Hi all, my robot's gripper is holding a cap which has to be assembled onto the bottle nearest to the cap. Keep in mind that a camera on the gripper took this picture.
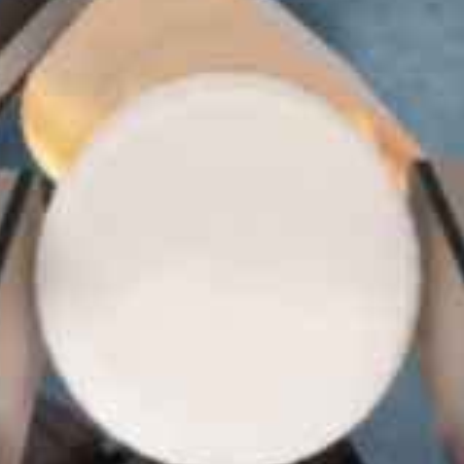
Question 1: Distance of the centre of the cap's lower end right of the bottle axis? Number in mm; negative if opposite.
-0.6
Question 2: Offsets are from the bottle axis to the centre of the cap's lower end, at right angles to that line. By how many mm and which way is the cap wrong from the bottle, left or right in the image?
0.6 mm left
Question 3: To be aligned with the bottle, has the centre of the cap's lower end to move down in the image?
No
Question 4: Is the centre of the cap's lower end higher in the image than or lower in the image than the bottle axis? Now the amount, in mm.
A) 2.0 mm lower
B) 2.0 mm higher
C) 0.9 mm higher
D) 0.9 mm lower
A
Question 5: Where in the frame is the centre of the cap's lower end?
(228, 251)
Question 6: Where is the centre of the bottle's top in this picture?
(231, 200)
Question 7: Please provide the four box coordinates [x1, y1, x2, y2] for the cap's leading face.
[47, 71, 404, 429]
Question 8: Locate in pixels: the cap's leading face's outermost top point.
(228, 71)
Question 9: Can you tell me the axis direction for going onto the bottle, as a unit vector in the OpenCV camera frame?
[-0.05, -0.04, 1.00]
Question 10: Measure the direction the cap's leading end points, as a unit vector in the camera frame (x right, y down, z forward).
[-0.04, -0.02, 1.00]
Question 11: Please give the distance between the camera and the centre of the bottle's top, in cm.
18.3 cm
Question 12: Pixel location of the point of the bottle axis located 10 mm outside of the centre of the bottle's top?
(232, 216)
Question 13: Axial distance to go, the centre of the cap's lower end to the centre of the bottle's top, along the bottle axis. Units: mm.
Can't tell exactly when looking along the axis: about 16 to 35 mm. A side view would help.
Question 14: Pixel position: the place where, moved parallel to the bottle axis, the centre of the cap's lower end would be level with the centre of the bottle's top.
(226, 215)
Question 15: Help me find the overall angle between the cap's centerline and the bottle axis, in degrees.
2 deg
